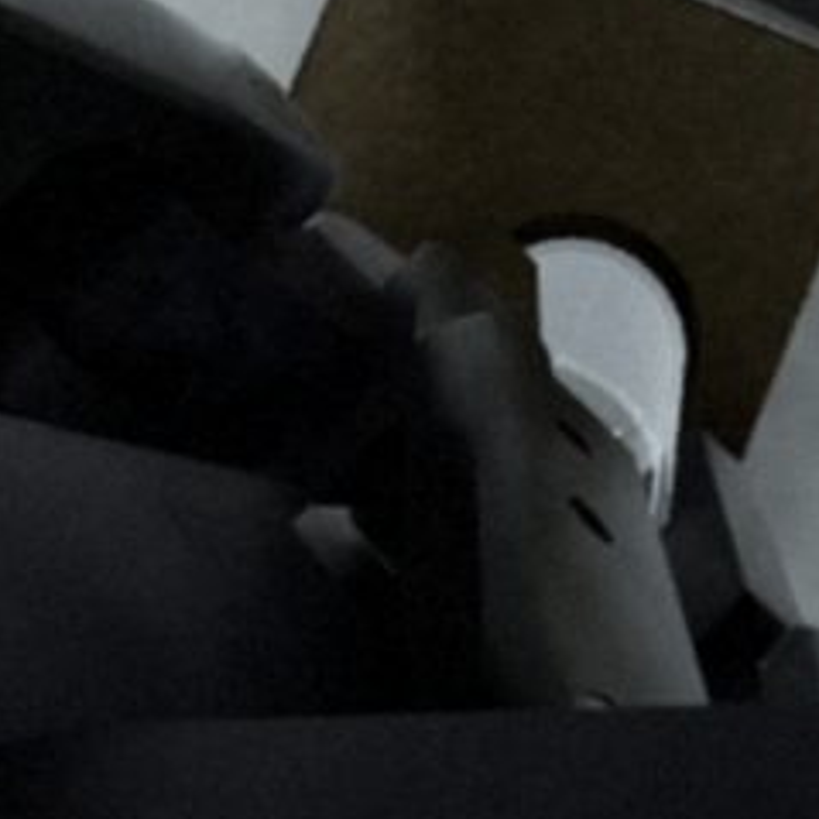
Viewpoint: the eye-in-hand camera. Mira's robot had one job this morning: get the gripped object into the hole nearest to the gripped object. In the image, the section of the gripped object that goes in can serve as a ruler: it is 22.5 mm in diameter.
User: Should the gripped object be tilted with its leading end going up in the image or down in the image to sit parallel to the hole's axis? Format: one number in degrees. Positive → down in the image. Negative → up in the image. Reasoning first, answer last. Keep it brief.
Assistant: Leading end at (575, 343)
10 mm back along its center line: (563, 383)
If it were straight, that would be at (576, 369)
The difference has a component of 14.0 px down in the image
At about 10.82 px/mm, that's 14.0 / 10.82 = 1.3 mm
Its tail end leans asin(1.3 / 10) = 7° that way, so its leading end points up in the image
Final answer: 7
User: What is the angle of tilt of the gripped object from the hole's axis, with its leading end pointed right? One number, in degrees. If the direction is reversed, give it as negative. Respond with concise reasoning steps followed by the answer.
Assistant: Leading end at (575, 343)
10 mm back along its center line: (563, 383)
If it were straight, that would be at (576, 369)
The difference has a component of 13.2 px left
At about 10.57 px/mm, that's 13.2 / 10.57 = 1.2 mm
Its tail end leans asin(1.2 / 10) = 7° that way, so its leading end points right
Final answer: 7
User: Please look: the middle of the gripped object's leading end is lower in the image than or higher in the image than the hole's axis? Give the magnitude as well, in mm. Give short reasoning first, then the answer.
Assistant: Leading end at (575, 343), hole at (574, 340)
Gap along the axis ≈ 2.5 mm
Pushed straight in, it lands at (575, 337)
Its miss has a component of 3.3 px up in the image
Scale that way ≈ 10.0 px/mm
Offset = 3.3 / 10.0 = 0.3 mm
Final answer: 0.3 mm higher
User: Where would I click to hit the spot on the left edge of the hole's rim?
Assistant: (448, 340)
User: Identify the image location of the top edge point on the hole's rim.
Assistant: (574, 212)
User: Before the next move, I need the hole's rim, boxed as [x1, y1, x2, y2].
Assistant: [449, 212, 700, 469]
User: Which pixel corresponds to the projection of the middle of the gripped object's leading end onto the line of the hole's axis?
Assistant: (574, 346)
